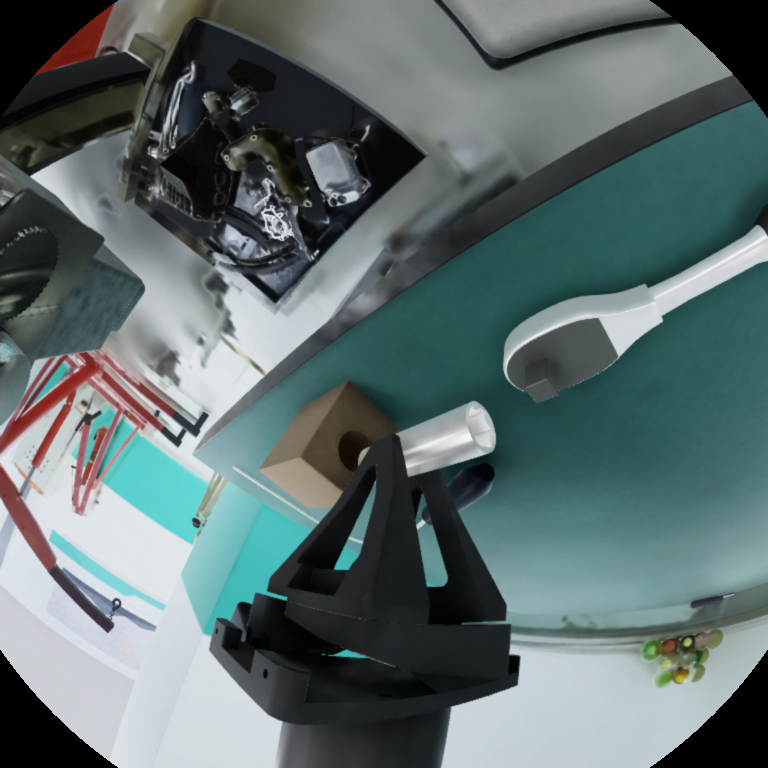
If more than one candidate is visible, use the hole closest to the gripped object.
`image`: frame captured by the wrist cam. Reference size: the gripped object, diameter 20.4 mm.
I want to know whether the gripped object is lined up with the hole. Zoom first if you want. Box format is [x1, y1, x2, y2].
[300, 320, 540, 560]
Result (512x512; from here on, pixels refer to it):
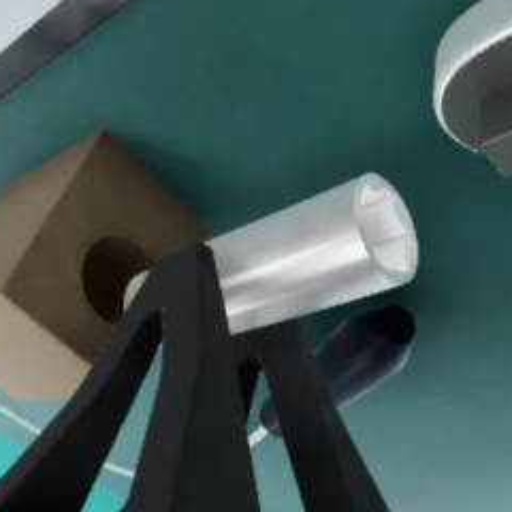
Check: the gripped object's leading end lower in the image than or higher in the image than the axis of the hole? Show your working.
Leading end at [152, 310], hole at [120, 280]
Gap along the axis ≈ 4.1 mm
Pushed straight in, it lands at [141, 312]
Its miss has a component of 35.9 px toward the bottom of the picture
Scale that way ≈ 4.22 px/mm
Offset = 35.9 / 4.22 = 8.5 mm
Answer: Lower
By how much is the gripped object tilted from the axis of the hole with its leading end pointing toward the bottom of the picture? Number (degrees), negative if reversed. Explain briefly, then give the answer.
Leading end at [152, 310]
50 mm back along its center line: [324, 251]
If it were straight, that would be at [323, 268]
The difference has a component of 16.2 px toward the top of the picture
At about 5.4 px/mm, that's 16.2 / 5.4 = 3.0 mm
Its tail end leans asin(3.0 / 50) = 3° that way, so its leading end points toward the bottom of the picture
Answer: 3
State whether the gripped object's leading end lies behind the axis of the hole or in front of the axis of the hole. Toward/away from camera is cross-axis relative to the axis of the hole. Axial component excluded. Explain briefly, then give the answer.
Leading end at [152, 310], hole at [120, 280]
Gap along the axis ≈ 4.1 mm
Pushed straight in, it lands at [141, 312]
Its miss has a component of 12.2 px away from the viewer
Scale that way ≈ 3.33 px/mm
Offset = 12.2 / 3.33 = 3.7 mm
Answer: Behind
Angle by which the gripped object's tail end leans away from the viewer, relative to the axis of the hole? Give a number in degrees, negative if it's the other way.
2
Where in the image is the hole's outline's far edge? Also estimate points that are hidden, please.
[154, 272]
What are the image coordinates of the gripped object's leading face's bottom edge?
[163, 346]
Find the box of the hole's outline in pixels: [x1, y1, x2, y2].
[81, 235, 156, 326]
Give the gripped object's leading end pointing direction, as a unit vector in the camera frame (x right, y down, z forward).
[-0.66, 0.38, 0.64]
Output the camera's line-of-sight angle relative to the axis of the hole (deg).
38
